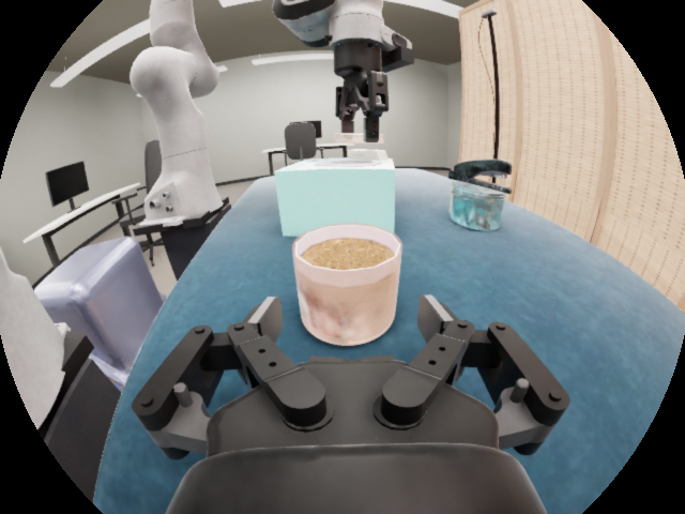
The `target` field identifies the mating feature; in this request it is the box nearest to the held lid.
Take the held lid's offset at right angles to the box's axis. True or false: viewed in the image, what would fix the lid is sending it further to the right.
False

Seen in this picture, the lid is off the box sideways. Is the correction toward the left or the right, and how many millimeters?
Toward the left, 27 mm

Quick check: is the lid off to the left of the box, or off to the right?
It's off to the right.
